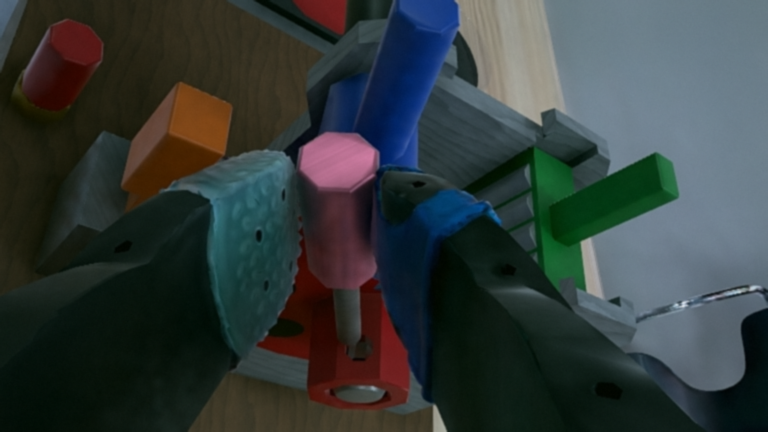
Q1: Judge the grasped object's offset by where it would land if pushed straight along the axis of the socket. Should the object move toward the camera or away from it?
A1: toward
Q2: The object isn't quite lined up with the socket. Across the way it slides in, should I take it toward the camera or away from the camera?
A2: toward
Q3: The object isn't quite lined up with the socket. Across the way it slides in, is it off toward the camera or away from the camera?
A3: away
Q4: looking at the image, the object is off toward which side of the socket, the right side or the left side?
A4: the left side
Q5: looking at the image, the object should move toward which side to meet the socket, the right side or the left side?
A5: the right side
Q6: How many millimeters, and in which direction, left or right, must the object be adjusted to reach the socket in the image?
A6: 2.0 mm, right
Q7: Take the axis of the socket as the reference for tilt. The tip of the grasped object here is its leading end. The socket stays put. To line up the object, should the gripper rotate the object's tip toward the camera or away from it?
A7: Rotate the tip 6° away from the camera.
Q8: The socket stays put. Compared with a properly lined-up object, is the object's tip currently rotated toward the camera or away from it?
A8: The tip is rotated 6° toward the camera.
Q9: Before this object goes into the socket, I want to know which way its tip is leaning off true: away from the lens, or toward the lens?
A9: Toward the lens
